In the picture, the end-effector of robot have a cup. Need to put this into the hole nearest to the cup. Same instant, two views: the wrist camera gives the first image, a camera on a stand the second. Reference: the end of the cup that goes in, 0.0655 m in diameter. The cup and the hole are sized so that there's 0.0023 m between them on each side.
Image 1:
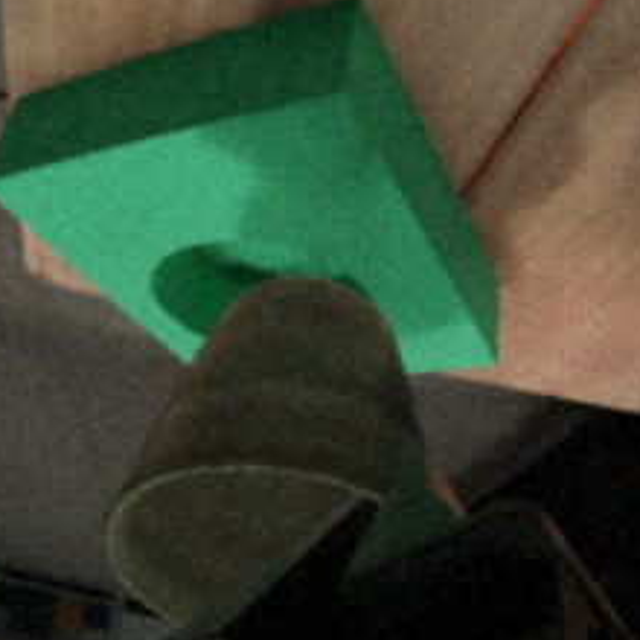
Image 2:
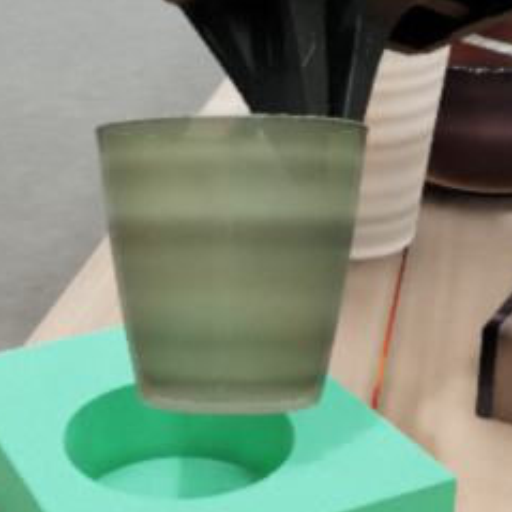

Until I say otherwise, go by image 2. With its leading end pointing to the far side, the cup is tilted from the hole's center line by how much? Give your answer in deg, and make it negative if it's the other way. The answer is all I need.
-23
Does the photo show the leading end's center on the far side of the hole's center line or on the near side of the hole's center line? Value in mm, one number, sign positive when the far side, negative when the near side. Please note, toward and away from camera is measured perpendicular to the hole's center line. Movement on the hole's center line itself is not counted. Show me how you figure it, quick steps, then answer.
Image 2: leading end at [229, 403], hole at [178, 433]
Image 1: leading end at [306, 344], hole at [261, 305]
Let g be the gap along the axis, d the offset away from image 2's camera, and s the offset to the right in image 2
s ≈ 15.4 mm
In image 2 it looks 8.5 mm out along the axis: 0.86 g + 0.52 d - 0.01 s = 8.5
In image 1 it looks 9.3 mm out along the axis: 0.88 g - 0.47 d - 0.06 s = 9.3
Solving: g = 10.9 mm, d = -1.4 mm
Final answer: -1.4
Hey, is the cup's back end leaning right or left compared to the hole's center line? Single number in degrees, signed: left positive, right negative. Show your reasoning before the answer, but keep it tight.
Leading end at [229, 403]
50 mm back along its center line: [230, 235]
If it were straight, that would be at [228, 249]
The difference has a component of 3.4 px right
At about 3.47 px/mm, that's 3.4 / 3.47 = 1.0 mm
Its back end leans asin(1.0 / 50) = 1° that way, so its leading end points left
Final answer: -1
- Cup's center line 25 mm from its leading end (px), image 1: [297, 403]
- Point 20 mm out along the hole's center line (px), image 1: [250, 363]
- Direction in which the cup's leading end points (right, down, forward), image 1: [0.07, -0.57, 0.82]
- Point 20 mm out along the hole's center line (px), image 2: [177, 375]
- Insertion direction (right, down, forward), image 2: [0.04, 0.91, 0.40]
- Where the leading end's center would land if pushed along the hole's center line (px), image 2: [229, 435]
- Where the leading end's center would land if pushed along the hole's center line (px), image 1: [311, 313]
